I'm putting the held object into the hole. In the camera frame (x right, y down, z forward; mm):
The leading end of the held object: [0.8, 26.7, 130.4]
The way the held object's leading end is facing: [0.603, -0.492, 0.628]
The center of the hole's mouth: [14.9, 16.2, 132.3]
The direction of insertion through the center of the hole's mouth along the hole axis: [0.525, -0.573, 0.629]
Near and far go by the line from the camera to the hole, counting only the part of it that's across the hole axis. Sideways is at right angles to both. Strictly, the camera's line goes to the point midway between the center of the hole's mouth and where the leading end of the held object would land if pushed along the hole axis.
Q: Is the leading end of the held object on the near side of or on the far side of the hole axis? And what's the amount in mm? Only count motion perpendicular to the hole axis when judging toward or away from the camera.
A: Far side, 9 mm

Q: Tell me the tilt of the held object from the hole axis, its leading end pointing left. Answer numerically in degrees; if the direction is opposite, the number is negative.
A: -6

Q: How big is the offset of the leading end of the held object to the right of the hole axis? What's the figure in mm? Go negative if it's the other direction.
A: -5

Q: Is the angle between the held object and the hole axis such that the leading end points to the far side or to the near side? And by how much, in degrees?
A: Far side, 1 degree
